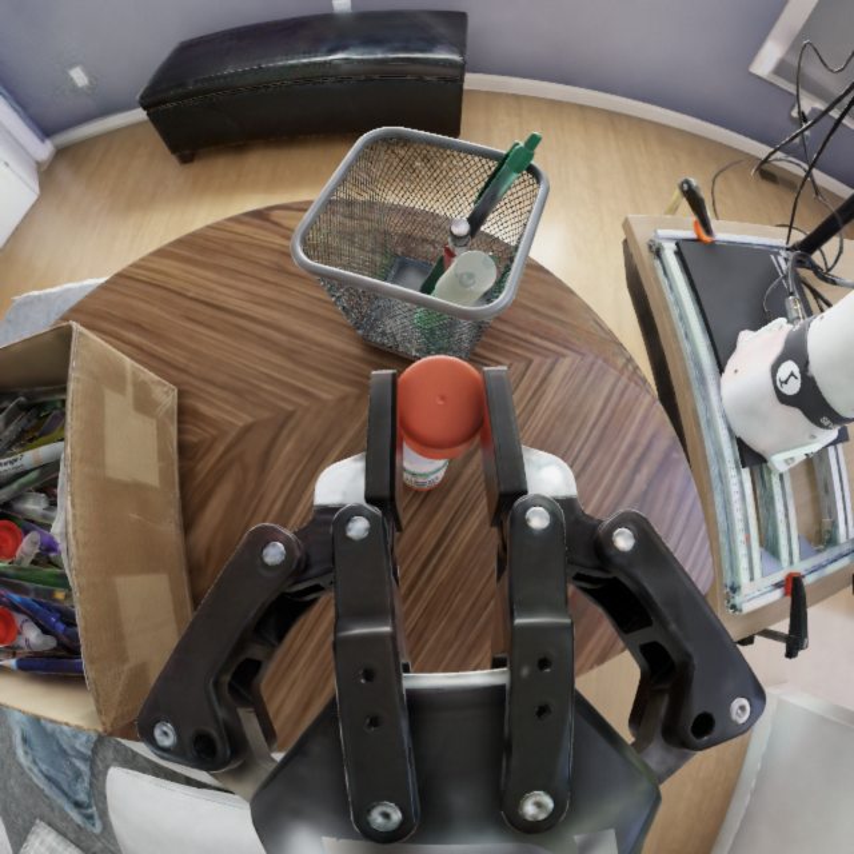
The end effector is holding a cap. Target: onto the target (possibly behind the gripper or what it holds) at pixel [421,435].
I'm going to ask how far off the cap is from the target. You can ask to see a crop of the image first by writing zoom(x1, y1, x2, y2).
zoom(320, 340, 490, 510)
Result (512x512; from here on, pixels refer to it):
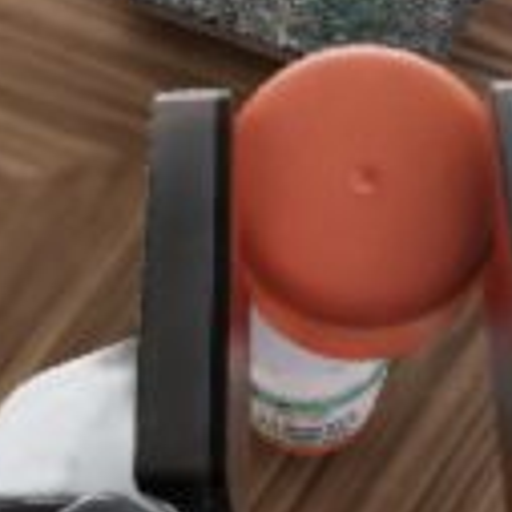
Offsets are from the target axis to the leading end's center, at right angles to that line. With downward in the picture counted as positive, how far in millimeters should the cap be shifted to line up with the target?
-1 mm
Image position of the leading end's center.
[359, 235]
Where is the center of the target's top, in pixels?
[304, 286]
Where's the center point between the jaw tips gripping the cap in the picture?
[362, 149]
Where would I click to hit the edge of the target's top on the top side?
[305, 195]
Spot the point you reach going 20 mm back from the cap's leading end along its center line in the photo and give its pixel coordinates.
[364, 183]
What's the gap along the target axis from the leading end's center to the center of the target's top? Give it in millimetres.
Can't tell exactly when looking along the axis: probably 16 to 33 mm. A side view would settle it.
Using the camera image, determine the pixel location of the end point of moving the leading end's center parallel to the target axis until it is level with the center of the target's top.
[351, 293]
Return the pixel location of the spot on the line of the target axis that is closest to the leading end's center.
[302, 226]
